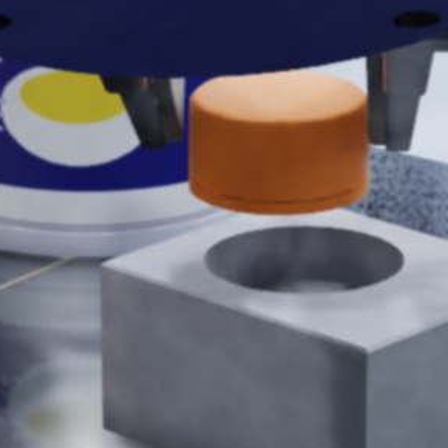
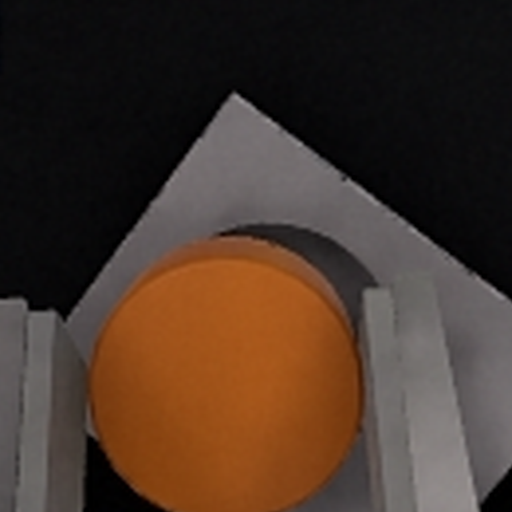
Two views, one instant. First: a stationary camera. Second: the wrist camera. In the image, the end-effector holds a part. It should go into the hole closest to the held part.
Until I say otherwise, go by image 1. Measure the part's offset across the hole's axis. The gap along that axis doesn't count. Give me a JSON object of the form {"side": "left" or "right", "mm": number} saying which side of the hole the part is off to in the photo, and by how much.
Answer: {"side": "left", "mm": 4.6}
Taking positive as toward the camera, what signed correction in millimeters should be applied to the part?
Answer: +2.0 mm
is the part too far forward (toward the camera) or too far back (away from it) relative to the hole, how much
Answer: too far back, 2.0 mm
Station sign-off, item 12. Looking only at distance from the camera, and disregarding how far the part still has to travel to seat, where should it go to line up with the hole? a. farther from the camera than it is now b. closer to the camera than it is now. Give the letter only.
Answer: b
